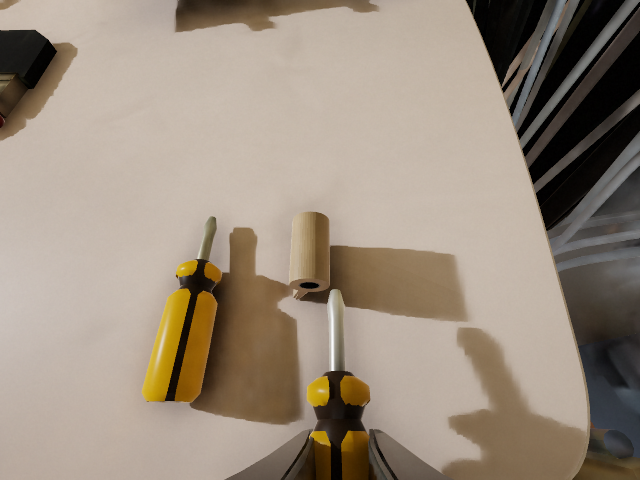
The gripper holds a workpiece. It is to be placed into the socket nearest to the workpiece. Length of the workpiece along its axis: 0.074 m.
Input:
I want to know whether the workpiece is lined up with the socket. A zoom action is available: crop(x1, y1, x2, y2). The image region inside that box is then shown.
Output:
crop(240, 250, 410, 420)
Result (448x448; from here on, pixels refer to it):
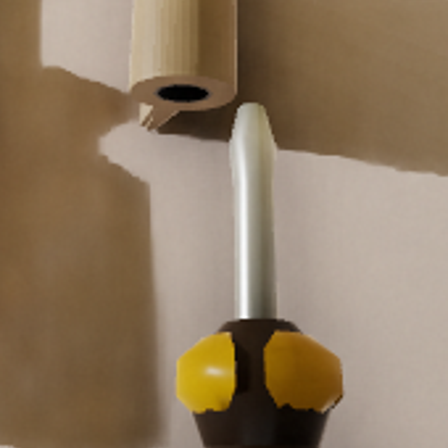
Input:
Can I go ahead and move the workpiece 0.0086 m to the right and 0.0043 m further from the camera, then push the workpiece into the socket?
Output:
Not yet. That move goes the wrong way. Tilt the workpiece's rear end 7° further from the camera, pivoting on its leading end. Move the workpiece 0.0086 m to the left and 0.0043 m further from the camera. Then slide it straight in.
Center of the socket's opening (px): [182, 93]
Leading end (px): [251, 108]
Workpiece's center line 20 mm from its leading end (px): [256, 279]
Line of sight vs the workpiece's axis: 65°
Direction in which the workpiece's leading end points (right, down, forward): [0.00, -0.82, 0.57]
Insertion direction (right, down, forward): [0.01, -0.88, 0.47]
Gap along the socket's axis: 0.0033 m
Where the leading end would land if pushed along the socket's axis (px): [250, 82]
